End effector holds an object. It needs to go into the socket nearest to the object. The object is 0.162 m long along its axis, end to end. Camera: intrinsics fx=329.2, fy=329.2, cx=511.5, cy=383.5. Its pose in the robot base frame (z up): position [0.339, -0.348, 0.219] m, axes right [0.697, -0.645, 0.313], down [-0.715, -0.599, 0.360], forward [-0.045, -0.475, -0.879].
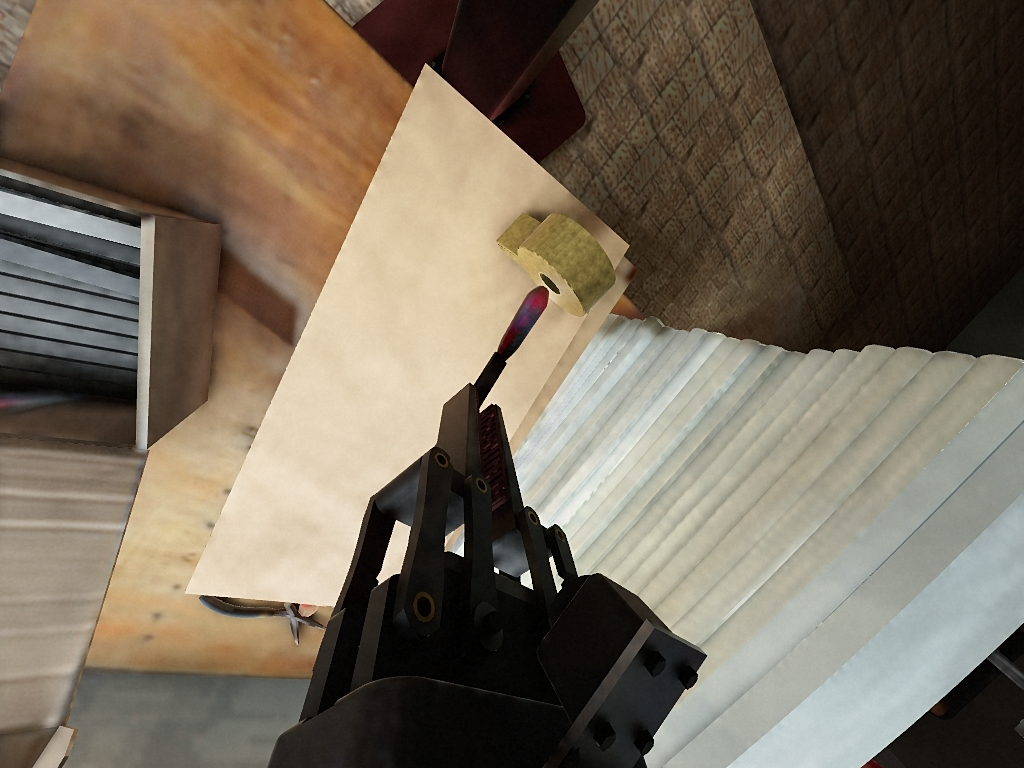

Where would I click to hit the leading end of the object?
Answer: [542, 290]
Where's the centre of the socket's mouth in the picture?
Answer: [549, 284]
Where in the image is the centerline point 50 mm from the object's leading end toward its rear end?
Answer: [509, 344]
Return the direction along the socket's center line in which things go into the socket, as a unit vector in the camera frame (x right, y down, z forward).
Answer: [0.70, -0.72, -0.04]
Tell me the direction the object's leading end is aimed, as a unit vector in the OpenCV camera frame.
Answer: [0.48, -0.81, 0.34]
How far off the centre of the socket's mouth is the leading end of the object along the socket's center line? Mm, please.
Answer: 6.8 mm
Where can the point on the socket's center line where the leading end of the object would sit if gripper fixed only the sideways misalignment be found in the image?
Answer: [543, 290]
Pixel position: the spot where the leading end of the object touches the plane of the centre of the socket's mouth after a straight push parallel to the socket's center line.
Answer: [549, 283]
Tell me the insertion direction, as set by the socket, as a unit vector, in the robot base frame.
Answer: [1.00, 0.00, 0.00]
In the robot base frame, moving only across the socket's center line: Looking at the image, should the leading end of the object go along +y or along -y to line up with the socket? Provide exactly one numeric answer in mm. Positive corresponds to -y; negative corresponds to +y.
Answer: +0.3
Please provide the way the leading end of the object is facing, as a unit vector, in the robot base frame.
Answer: [0.90, 0.02, -0.44]
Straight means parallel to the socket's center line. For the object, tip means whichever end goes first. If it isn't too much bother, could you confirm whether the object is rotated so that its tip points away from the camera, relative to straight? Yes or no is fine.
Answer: Yes
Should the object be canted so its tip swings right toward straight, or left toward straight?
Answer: Right
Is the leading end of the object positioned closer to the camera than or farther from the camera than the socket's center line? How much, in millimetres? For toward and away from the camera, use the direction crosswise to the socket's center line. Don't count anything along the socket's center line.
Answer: Hard to tell from this view: probably between 4.0 mm closer and 8.0 mm farther. I'd look again from closer, or from another side.
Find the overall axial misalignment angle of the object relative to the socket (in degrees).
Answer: 26°
